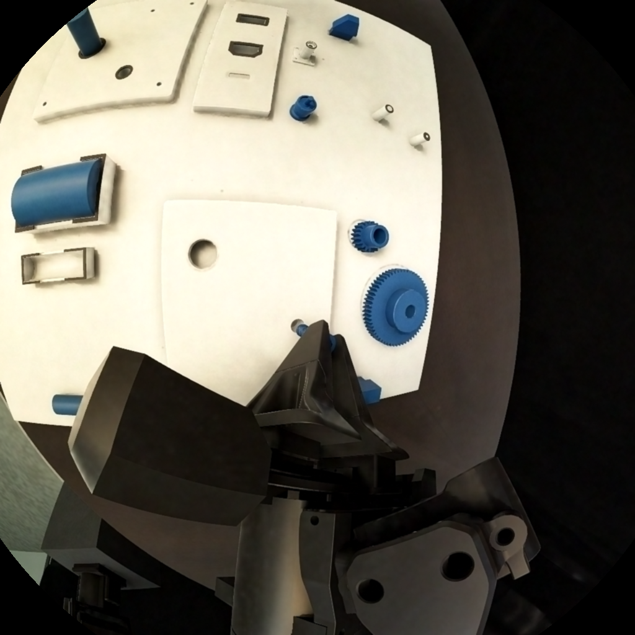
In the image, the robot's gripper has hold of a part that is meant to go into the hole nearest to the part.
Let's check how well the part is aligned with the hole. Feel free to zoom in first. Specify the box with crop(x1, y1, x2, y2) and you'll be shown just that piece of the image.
crop(260, 260, 360, 360)
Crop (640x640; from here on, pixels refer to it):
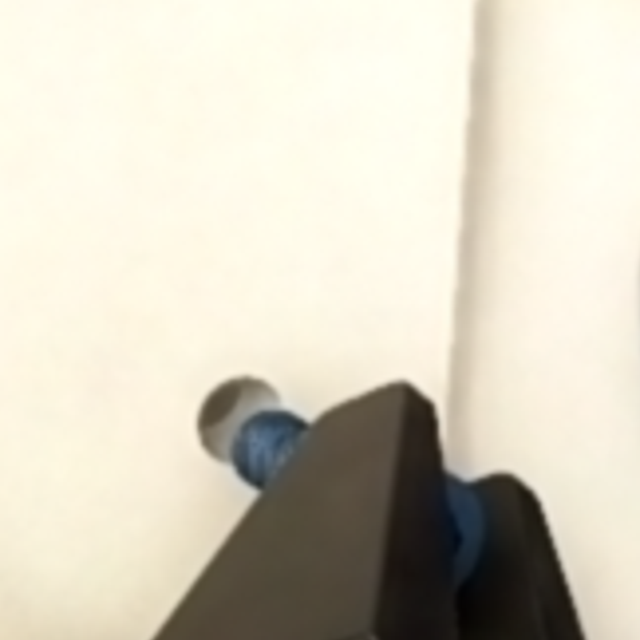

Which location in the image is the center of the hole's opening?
(242, 421)

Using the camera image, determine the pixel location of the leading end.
(267, 446)

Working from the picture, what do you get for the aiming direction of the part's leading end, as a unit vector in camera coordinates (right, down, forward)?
[-0.54, -0.27, 0.80]

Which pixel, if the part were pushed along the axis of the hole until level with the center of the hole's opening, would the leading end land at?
(263, 443)

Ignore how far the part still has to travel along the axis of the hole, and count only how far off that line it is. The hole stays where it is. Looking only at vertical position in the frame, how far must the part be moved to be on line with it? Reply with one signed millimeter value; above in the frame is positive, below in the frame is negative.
+2.5 mm

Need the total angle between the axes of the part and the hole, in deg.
11°
